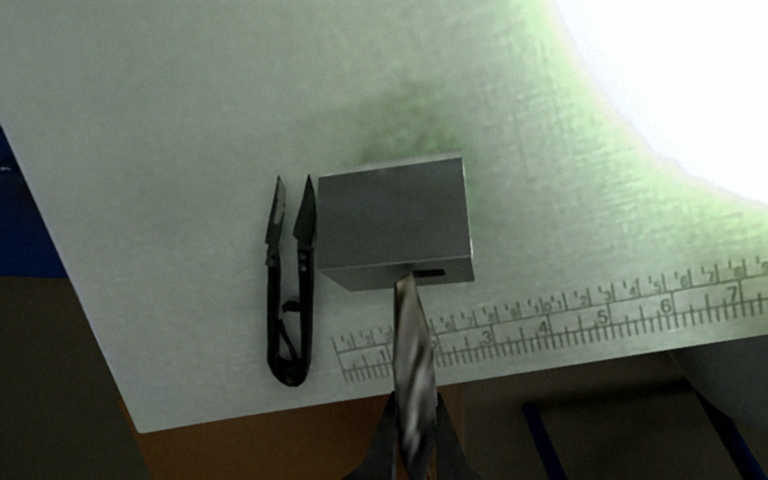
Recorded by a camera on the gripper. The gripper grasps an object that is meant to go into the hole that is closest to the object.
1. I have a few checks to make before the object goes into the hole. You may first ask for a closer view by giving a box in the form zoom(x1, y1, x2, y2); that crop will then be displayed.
zoom(300, 200, 490, 390)
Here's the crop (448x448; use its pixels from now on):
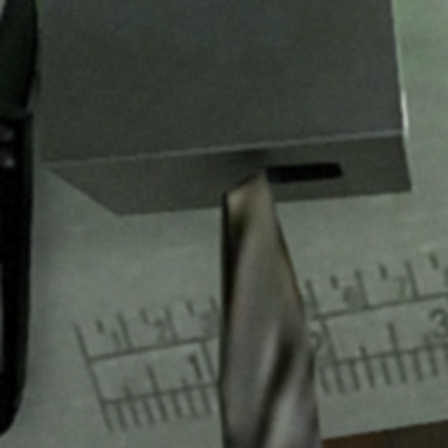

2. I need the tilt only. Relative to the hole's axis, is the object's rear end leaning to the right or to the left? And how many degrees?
1 degree left

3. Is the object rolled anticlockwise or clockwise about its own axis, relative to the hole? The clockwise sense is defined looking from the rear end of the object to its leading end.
Clockwise

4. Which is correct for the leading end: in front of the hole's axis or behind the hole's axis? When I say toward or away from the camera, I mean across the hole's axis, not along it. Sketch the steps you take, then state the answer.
Leading end at [253, 169], hole at [300, 173]
Gap along the axis ≈ 1.1 mm
Pushed straight in, it lands at [252, 161]
Its miss has a component of 14.5 px toward the viewer
Scale that way ≈ 1.94 px/mm
Offset = 14.5 / 1.94 = 7.5 mm
Answer: In front

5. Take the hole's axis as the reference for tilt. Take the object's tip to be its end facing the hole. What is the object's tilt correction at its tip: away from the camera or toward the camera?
The tip needs 14° away from the camera.

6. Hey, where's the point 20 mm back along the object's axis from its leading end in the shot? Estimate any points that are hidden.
[260, 331]

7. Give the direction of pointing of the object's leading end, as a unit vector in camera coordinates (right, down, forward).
[-0.04, -1.00, 0.08]
